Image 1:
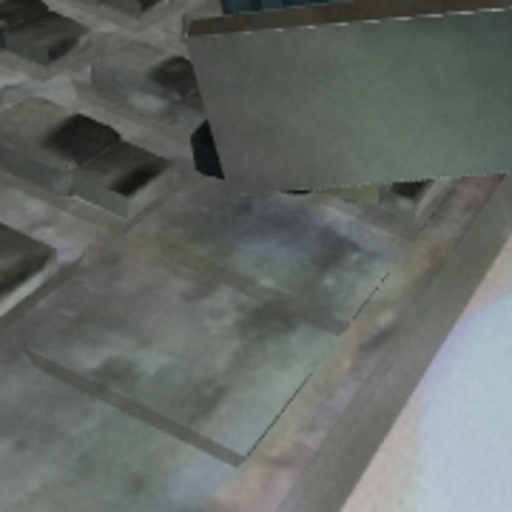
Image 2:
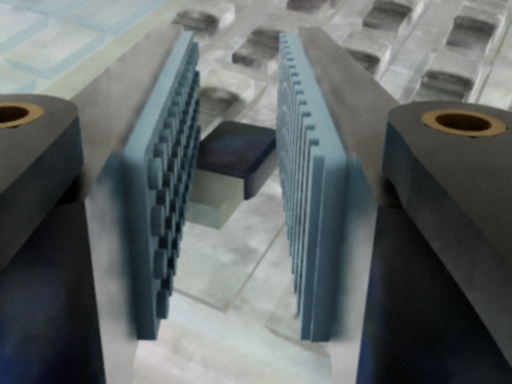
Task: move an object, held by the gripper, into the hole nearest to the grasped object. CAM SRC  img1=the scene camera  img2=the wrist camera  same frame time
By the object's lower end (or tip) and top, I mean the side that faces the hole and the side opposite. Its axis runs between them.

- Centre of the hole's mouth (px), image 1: x=280, y=242
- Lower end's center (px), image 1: x=302, y=170
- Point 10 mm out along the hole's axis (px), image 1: x=287, y=191
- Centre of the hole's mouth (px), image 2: x=226, y=230
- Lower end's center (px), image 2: x=224, y=187
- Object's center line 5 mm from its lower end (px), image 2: x=223, y=164
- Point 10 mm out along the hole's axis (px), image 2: x=223, y=196
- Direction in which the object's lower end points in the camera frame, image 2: [-0.01, 0.84, 0.54]
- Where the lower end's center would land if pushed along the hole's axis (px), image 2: x=227, y=236
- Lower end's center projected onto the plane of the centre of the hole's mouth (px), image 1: x=291, y=242
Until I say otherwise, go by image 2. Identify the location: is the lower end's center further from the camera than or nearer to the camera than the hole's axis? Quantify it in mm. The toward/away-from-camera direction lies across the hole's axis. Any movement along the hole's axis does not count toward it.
Nearer, 2 mm
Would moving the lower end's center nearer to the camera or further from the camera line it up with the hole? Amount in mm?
Further, 2 mm
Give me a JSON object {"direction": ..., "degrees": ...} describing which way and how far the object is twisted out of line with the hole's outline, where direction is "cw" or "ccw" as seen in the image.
{"direction": "ccw", "degrees": 5}
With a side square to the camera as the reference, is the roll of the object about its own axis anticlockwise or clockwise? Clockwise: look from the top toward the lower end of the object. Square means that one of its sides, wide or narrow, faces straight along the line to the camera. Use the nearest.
Clockwise
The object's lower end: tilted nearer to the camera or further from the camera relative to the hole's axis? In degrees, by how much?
Nearer, 10°
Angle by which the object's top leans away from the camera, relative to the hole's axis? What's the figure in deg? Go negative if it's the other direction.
10
